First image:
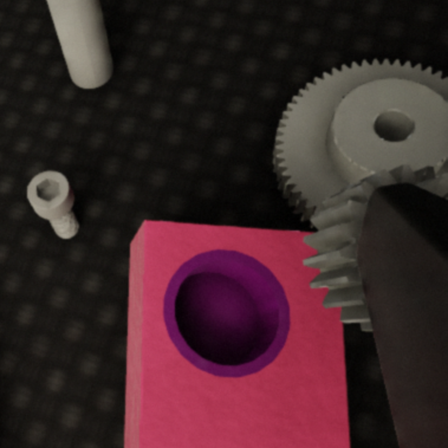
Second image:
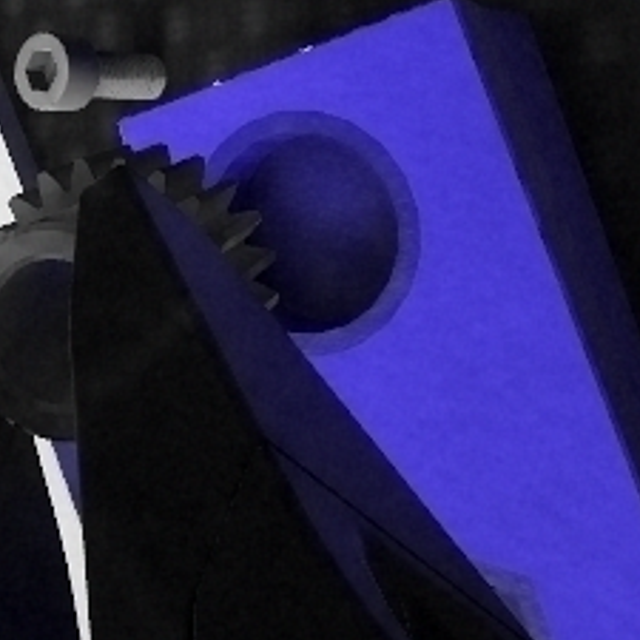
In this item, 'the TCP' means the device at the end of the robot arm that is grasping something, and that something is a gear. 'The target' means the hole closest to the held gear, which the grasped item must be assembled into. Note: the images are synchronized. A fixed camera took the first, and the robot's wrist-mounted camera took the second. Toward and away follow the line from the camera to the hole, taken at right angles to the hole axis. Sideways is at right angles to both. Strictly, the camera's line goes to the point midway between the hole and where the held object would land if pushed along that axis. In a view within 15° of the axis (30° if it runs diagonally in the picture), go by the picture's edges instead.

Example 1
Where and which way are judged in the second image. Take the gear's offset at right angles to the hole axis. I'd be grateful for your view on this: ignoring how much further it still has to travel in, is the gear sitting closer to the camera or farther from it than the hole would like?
closer
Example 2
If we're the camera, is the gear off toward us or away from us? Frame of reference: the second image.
toward us
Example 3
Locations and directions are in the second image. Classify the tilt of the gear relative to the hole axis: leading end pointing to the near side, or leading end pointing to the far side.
Far side
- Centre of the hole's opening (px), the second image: [300, 231]
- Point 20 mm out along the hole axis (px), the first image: [257, 295]
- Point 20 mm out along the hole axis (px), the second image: [247, 242]
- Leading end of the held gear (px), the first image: [375, 256]
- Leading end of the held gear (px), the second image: [150, 273]
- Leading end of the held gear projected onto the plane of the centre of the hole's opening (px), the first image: [244, 318]
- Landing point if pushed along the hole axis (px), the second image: [333, 230]
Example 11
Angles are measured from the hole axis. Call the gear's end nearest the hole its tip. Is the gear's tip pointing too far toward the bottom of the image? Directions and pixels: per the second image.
No
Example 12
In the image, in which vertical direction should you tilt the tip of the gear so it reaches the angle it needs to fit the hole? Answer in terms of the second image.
Down
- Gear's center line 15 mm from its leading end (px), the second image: [83, 314]
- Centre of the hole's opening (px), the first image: [227, 311]
